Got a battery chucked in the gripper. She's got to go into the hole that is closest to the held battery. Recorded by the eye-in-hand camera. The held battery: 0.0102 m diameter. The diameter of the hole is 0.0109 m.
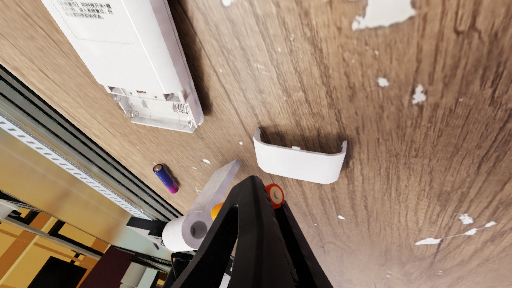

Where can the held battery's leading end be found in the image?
(218, 214)

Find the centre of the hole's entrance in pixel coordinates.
(199, 229)

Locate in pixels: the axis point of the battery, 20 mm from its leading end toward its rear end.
(241, 206)

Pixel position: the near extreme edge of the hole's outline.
(190, 232)

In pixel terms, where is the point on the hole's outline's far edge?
(206, 227)

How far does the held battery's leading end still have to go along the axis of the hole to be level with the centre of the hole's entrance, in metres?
0.032 m

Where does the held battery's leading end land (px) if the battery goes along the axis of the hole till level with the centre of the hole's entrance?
(194, 221)

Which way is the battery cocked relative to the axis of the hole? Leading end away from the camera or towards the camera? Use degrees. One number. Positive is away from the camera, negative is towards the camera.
-6

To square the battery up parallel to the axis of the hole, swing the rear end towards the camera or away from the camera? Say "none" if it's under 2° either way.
towards

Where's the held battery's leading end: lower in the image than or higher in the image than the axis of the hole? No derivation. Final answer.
higher

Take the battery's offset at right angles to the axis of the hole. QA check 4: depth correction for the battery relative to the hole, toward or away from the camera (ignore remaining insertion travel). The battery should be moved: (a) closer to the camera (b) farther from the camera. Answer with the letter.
b

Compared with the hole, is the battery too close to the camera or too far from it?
Too close

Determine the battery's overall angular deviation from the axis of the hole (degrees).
6
